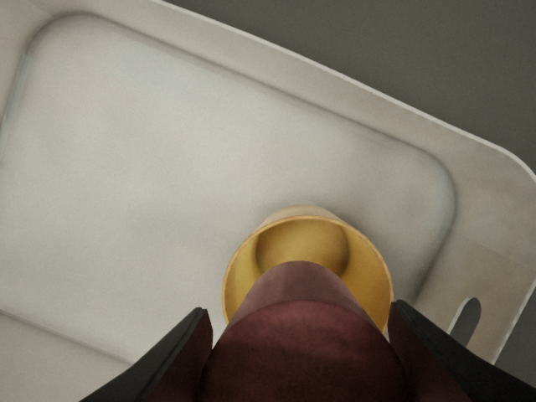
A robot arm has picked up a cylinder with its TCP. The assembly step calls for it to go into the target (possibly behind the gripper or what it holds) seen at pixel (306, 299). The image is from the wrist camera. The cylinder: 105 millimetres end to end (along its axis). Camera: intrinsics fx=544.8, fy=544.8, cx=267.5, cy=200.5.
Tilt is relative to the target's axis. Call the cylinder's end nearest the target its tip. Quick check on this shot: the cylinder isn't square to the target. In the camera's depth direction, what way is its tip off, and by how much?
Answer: Away from the camera, 13°
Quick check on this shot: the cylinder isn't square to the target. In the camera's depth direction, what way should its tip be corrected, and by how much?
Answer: Toward the camera, 13°
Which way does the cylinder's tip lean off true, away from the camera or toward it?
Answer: Away
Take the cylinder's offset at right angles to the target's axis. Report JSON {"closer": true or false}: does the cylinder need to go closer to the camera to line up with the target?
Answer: {"closer": false}
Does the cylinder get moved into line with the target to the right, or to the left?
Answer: right
